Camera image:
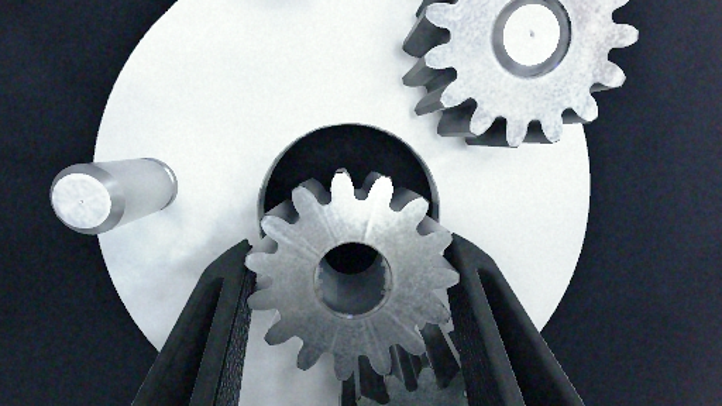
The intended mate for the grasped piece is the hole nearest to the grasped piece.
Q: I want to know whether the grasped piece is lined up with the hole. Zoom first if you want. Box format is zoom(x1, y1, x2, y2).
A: zoom(150, 30, 510, 390)
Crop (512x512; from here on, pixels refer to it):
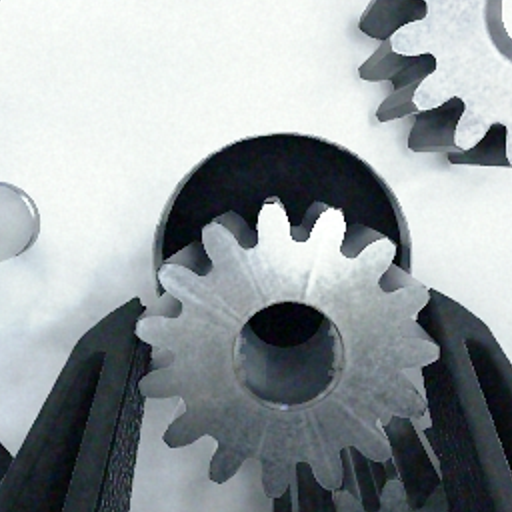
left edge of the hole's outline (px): (153, 266)
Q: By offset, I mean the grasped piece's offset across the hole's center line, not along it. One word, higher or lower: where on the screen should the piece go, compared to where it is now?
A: higher
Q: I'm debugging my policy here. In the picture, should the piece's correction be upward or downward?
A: Upward
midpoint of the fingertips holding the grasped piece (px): (287, 304)
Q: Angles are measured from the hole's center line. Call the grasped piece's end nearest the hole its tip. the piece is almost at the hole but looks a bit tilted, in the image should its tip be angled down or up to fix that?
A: its tip should be angled up.
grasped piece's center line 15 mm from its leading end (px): (286, 331)
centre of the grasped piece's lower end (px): (285, 308)
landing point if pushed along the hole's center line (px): (284, 302)
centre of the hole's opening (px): (283, 264)
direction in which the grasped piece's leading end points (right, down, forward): [-0.04, -0.12, 0.99]
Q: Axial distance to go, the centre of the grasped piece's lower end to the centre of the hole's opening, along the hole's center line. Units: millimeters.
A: Unclear when looking along the axis: about 0 to 8 mm. A look from the side would settle it.
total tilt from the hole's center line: 3.6 deg
